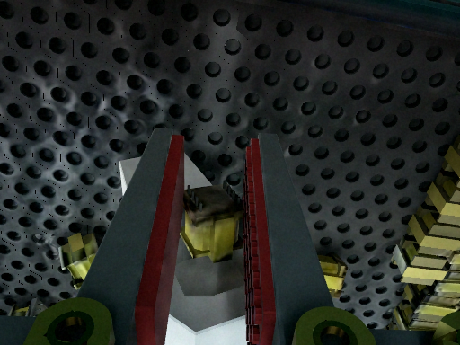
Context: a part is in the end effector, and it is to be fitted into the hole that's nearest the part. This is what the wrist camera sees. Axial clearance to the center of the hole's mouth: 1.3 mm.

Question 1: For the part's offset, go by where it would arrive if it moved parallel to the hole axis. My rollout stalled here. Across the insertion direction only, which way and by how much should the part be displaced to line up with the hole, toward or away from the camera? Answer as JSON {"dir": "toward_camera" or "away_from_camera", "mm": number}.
{"dir": "toward_camera", "mm": 5.4}

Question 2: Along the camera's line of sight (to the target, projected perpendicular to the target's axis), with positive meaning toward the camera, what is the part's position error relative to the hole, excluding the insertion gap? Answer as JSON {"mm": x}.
{"mm": -5.4}

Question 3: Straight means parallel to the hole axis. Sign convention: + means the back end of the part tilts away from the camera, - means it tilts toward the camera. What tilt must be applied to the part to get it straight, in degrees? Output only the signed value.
-8

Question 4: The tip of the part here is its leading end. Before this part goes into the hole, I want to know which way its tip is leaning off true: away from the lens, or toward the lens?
Toward the lens

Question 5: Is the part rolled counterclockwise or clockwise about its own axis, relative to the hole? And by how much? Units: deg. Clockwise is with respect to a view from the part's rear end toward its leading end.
clockwise, 2°

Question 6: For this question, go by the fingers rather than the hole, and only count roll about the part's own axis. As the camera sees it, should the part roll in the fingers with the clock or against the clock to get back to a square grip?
with the clock

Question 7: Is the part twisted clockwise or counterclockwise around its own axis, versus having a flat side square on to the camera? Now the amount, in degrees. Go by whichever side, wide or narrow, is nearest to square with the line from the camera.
counterclockwise, 22°

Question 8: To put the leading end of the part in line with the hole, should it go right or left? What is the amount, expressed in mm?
left, 0.2 mm

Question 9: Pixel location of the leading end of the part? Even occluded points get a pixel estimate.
(210, 242)

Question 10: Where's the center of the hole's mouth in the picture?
(209, 260)

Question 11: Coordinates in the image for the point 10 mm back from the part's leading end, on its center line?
(212, 212)

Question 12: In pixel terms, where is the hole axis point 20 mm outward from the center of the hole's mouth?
(211, 202)

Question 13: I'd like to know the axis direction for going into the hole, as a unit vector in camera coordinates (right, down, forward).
[-0.05, 0.82, 0.57]

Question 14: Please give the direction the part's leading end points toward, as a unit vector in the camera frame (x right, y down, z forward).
[-0.06, 0.89, 0.45]

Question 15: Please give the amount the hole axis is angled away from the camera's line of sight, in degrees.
44°

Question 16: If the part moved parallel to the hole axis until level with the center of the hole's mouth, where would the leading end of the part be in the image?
(210, 246)

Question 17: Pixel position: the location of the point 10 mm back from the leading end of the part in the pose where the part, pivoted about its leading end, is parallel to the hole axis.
(211, 215)
